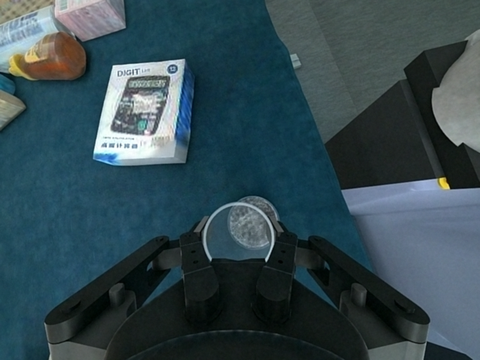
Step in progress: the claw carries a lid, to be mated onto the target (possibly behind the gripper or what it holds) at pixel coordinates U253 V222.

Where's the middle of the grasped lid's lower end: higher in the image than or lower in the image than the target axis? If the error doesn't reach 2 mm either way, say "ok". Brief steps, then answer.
Leading end at [238, 235], target at [253, 222]
Gap along the axis ≈ 33.0 mm
Pushed straight on, it lands at [243, 228]
Its miss has a component of 6.2 px down in the image
Scale that way ≈ 0.94 px/mm
Offset = 6.2 / 0.94 = 6.6 mm
Answer: lower
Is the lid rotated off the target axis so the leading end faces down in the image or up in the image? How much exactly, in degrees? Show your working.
Leading end at [238, 235]
10 mm back along its center line: [238, 239]
If it were straight, that would be at [237, 238]
The difference has a component of 1.0 px down in the image
At about 1.3 px/mm, that's 1.0 / 1.3 = 0.8 mm
Its back end leans asin(0.8 / 10) = 5° that way, so its leading end points up in the image
Answer: 5 degrees up
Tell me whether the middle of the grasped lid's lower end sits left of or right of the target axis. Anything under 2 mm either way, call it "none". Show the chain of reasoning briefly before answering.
Leading end at [238, 235], target at [253, 222]
Gap along the axis ≈ 33.0 mm
Pushed straight on, it lands at [243, 228]
Its miss has a component of 10.1 px left
Scale that way ≈ 0.91 px/mm
Offset = 10.1 / 0.91 = 11.1 mm
Answer: left
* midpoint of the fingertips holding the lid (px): [239, 225]
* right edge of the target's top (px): [280, 222]
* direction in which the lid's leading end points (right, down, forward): [0.00, 0.06, 1.00]
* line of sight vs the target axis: 9 degrees
